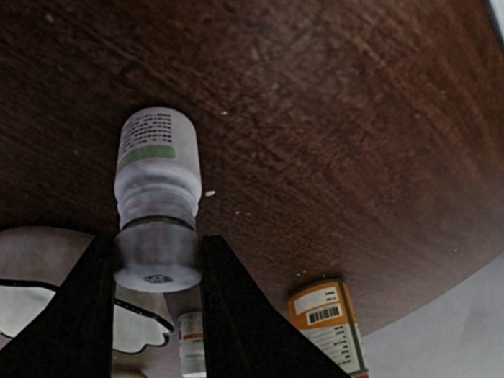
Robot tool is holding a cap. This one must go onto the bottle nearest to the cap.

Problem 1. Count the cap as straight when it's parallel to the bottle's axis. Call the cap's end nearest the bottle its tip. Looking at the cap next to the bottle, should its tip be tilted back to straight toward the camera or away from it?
Its tip should be tilted back away from the camera.
